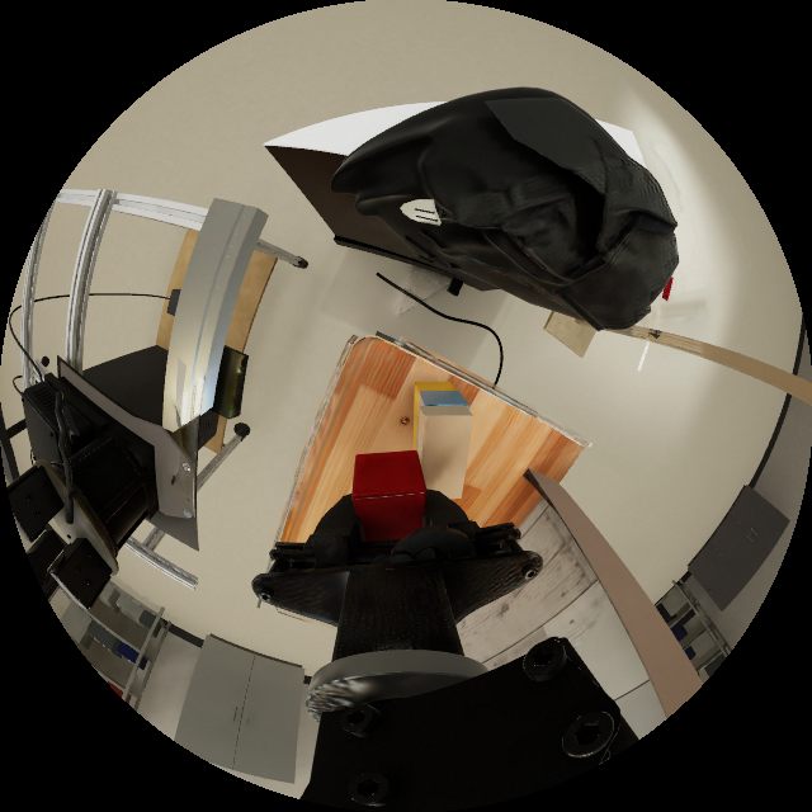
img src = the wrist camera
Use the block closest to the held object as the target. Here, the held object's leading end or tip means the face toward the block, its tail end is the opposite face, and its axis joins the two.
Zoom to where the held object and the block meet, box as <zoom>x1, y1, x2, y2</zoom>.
<zoom>240, 370, 520, 650</zoom>
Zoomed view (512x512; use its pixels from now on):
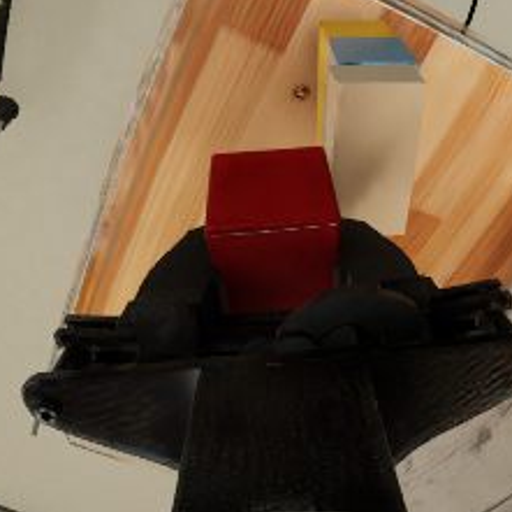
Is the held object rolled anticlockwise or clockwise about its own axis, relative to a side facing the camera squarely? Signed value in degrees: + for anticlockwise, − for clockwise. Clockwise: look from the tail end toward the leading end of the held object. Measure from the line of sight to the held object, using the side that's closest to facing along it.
2
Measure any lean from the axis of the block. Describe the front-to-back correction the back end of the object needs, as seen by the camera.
Leaning toward the camera
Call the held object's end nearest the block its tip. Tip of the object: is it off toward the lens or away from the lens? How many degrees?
Toward the lens, 6°
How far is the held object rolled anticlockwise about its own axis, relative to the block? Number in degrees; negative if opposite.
5
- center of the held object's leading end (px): (277, 229)
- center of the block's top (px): (374, 167)
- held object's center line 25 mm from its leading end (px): (281, 296)
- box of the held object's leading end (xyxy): [210, 141, 329, 296]
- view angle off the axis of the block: 34°
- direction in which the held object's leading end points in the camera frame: [-0.08, -0.45, 0.89]
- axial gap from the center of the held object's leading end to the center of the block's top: 21 mm
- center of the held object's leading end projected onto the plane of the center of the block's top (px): (275, 189)
